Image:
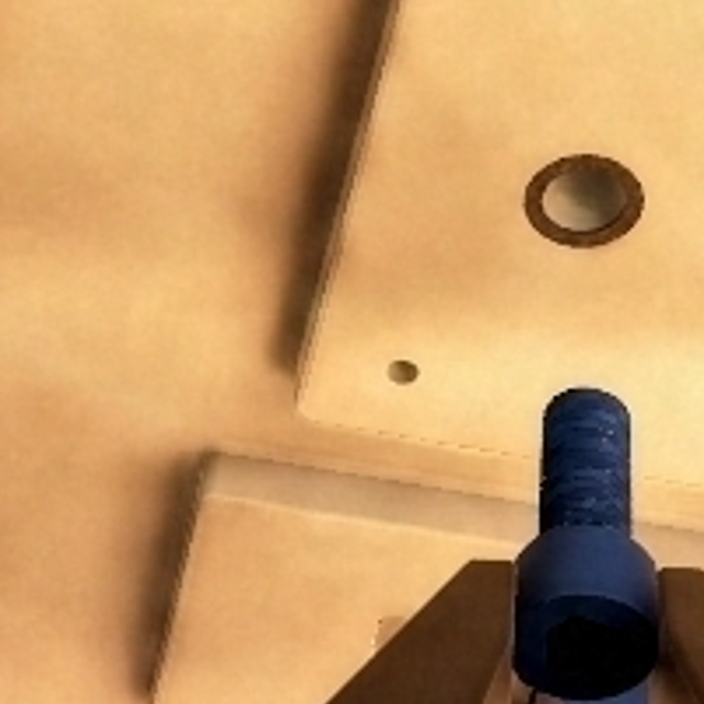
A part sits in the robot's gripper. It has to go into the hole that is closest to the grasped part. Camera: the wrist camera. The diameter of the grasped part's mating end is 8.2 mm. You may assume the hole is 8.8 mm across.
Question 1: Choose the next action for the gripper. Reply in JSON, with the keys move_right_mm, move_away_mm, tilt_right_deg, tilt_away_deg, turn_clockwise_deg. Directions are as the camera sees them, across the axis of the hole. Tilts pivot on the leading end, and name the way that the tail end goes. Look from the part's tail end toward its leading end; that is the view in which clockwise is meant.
{"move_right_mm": 0.8, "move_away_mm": 2.8, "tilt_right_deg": 3, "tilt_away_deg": 4, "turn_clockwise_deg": 0}
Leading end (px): (586, 417)
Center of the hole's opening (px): (584, 202)
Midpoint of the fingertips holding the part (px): (599, 596)
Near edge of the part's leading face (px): (585, 382)
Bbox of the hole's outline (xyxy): [542, 169, 626, 234]
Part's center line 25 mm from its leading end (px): (581, 622)
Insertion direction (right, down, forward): [-0.03, -0.64, 0.77]
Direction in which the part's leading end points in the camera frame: [0.02, -0.59, 0.81]
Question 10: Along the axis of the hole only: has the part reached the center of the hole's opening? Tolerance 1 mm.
No
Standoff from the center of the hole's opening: 34.4 mm
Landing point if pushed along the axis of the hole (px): (575, 182)
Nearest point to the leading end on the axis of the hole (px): (595, 438)
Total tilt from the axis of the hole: 5 deg
